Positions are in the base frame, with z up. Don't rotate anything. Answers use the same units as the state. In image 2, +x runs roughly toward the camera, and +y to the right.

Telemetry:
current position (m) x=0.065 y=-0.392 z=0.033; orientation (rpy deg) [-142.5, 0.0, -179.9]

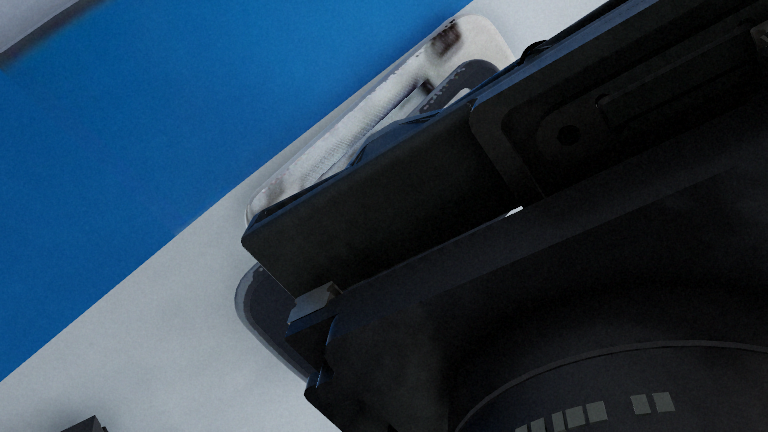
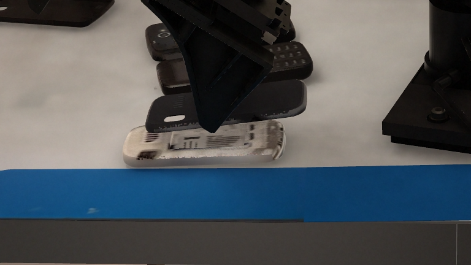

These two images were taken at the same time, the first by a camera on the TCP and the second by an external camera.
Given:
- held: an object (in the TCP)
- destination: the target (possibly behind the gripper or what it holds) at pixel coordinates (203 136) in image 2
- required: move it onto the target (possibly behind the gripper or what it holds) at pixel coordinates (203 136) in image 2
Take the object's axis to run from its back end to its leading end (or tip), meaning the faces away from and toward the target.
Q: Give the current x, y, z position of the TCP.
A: x=0.065 y=-0.392 z=0.033

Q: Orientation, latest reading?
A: [-142.5, 0.0, -179.9]

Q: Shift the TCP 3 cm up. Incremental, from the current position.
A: x=0.000 y=0.000 z=0.030
